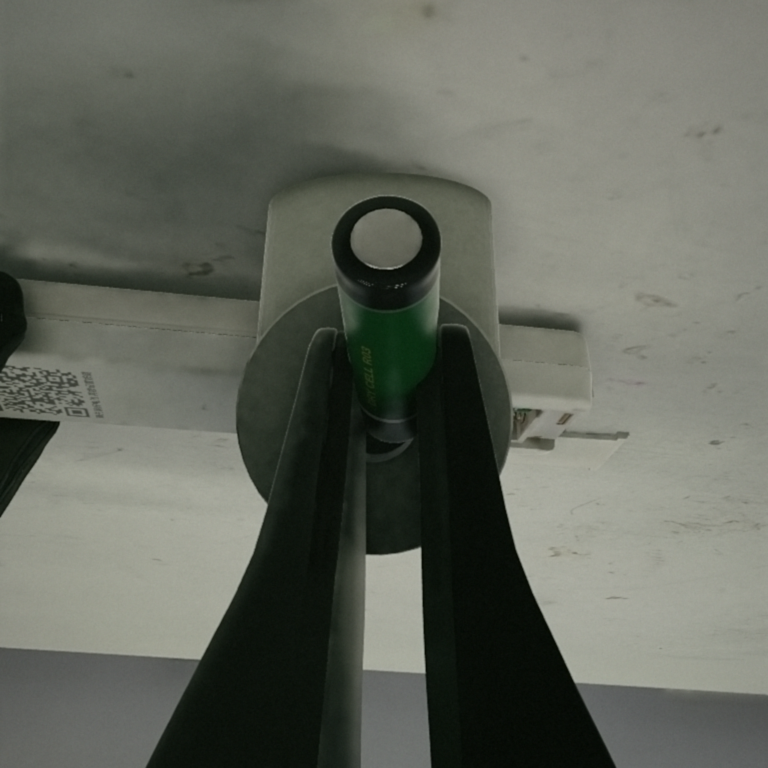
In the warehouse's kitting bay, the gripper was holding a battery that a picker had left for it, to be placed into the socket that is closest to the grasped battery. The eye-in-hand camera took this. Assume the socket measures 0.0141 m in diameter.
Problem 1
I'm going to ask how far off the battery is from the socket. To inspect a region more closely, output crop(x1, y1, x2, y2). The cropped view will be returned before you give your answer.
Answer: crop(220, 190, 600, 570)
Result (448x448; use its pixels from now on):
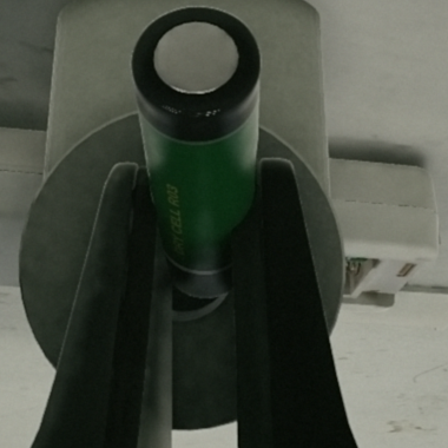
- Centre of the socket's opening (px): (181, 268)
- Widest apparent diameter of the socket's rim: 105 px
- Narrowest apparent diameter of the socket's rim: 104 px
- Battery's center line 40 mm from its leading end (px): (197, 82)
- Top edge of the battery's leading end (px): (207, 224)
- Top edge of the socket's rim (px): (181, 215)
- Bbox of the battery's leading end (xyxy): [165, 224, 248, 301]
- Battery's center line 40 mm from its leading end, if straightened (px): (201, 295)
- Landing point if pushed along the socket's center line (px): (207, 254)
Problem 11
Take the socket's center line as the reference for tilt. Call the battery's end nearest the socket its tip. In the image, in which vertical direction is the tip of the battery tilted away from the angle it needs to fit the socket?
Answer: Down
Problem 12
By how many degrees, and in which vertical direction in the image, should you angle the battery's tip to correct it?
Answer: 25° up
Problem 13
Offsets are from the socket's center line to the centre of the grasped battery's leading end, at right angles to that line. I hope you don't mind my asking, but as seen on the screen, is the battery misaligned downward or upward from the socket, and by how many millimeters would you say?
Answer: Upward, 1.8 mm
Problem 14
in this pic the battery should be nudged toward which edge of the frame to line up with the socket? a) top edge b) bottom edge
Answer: b
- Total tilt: 25°
